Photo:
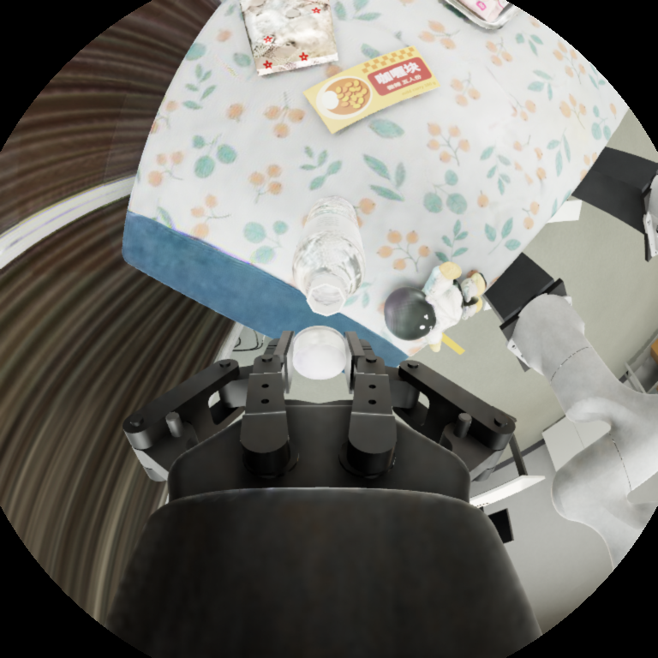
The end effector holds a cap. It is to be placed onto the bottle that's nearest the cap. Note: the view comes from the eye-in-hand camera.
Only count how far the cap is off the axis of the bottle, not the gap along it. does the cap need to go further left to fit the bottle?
no

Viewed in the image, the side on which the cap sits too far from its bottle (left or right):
Left

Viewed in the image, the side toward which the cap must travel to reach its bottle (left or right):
Right

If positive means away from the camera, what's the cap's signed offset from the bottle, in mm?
+12 mm

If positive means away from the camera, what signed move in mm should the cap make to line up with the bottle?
-12 mm

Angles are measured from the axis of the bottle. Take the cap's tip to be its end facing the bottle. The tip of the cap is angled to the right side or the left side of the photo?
It is angled to the left side.
